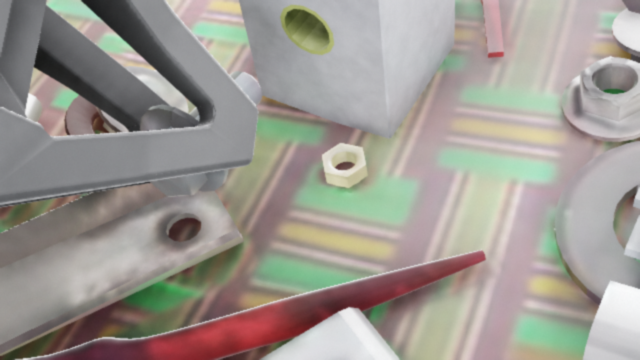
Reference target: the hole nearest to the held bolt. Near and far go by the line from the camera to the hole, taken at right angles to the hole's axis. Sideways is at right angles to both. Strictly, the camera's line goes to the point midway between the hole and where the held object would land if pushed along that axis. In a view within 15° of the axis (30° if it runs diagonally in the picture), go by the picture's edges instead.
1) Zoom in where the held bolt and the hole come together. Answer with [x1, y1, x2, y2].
[210, 0, 370, 160]
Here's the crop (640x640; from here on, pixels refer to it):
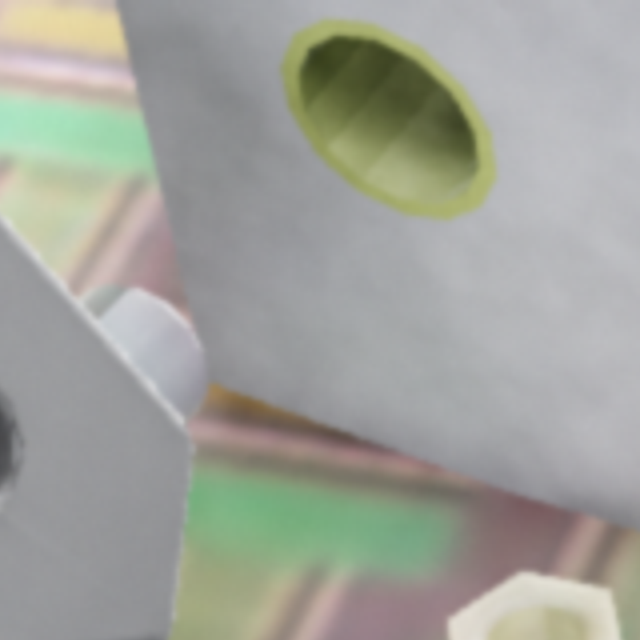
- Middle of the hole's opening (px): (387, 121)
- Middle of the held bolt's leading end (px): (152, 341)
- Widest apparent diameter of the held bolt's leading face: 162 px
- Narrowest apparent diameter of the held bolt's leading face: 96 px
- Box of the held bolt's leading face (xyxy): [86, 274, 219, 407]
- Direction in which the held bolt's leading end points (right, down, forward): [0.51, -0.63, 0.59]
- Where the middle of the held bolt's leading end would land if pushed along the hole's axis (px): (325, 137)
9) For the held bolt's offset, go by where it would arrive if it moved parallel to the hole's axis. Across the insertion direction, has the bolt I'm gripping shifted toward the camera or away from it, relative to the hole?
It has shifted away from the camera.
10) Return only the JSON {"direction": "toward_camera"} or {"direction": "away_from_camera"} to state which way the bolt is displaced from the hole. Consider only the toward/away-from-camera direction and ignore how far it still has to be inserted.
{"direction": "away_from_camera"}
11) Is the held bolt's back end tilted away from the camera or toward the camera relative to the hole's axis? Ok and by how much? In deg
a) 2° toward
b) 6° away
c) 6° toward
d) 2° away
c
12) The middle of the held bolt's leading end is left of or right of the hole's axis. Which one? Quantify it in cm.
Left, 0.25 cm
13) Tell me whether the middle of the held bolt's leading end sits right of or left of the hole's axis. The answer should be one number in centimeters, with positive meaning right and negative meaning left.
-0.25
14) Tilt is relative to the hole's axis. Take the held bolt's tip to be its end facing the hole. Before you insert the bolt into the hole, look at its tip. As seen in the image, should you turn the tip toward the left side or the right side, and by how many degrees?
The left side, 4 degrees
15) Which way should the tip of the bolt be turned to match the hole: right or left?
Left
